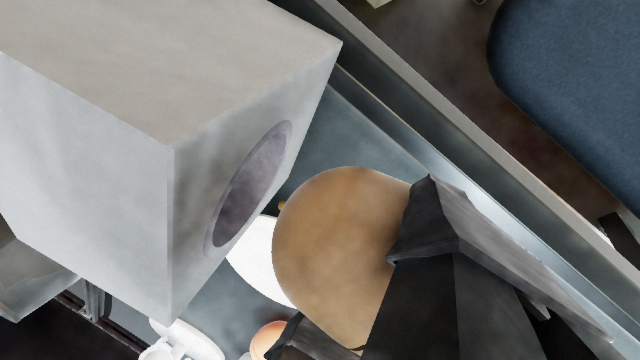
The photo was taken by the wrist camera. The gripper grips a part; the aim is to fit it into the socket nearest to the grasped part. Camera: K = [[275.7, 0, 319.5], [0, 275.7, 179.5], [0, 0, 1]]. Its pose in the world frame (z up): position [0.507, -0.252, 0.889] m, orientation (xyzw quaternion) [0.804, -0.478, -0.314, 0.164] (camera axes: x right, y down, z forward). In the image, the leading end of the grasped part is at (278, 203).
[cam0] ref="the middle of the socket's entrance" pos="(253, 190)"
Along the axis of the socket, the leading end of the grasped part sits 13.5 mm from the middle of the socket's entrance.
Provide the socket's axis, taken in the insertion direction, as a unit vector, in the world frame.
[0.00, 1.00, 0.00]

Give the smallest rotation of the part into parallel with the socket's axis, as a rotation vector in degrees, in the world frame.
[0, 0, 2]

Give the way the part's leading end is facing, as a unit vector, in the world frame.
[0.03, 1.00, 0.01]

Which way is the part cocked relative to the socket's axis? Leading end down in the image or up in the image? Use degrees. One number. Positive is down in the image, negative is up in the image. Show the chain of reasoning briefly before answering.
Leading end at (278, 203)
30 mm back along its center line: (374, 259)
If it were straight, that would be at (376, 258)
The difference has a component of 1.6 px down in the image
At about 3.78 px/mm, that's 1.6 / 3.78 = 0.4 mm
Its tail end leans asin(0.4 / 30) = 1° that way, so its leading end points up in the image
Final answer: -1

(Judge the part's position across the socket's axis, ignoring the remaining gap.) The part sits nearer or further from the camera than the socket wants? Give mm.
Nearer, 24.8 mm.

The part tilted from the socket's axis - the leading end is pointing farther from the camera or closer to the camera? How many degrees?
closer, 1°

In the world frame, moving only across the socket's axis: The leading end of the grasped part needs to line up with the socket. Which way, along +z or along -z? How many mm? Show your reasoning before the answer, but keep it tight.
Move down in the image ≈ 0.5 mm, along [-0.64, 0.00, 0.77]
Move farther from the camera ≈ 24.8 mm, along [-0.77, 0.00, -0.64]
z: 0.5 × 0.77 + 24.8 × -0.64 = -15.5 mm
Final answer: -z, 15.5 mm
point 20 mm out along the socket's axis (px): (301, 217)
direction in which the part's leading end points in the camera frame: [-0.86, -0.51, 0.01]
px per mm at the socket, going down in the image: 2.8
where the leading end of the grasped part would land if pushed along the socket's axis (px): (236, 178)
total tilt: 2°
